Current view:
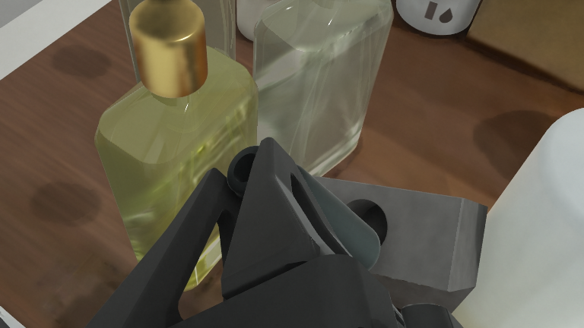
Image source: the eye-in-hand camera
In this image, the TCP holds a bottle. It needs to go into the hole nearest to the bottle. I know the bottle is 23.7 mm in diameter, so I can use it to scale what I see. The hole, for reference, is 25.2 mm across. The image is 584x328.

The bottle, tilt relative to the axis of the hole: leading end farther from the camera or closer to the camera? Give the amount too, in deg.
Closer, 4 degrees
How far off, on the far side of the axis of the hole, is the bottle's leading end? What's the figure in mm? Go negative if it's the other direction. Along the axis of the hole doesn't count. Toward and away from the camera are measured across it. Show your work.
Leading end at (356, 251), hole at (361, 227)
Gap along the axis ≈ 13.3 mm
Pushed straight in, it lands at (368, 251)
Its miss has a component of 8.3 px closer to the camera
Scale that way ≈ 2.07 px/mm
Offset = 8.3 / 2.07 = 4.0 mm
So: -4.0
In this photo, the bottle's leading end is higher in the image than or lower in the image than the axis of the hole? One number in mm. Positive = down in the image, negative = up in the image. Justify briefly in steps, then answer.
Leading end at (356, 251), hole at (361, 227)
Gap along the axis ≈ 13.3 mm
Pushed straight in, it lands at (368, 251)
Its miss has a component of 24.1 px down in the image
Scale that way ≈ 2.24 px/mm
Offset = 24.1 / 2.24 = 10.8 mm
So: 10.8
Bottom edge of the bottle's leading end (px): (350, 278)
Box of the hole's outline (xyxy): [335, 199, 387, 255]
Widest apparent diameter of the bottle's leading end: 55 px
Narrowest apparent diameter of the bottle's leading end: 47 px
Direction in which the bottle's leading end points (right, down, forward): [0.52, 0.45, 0.73]
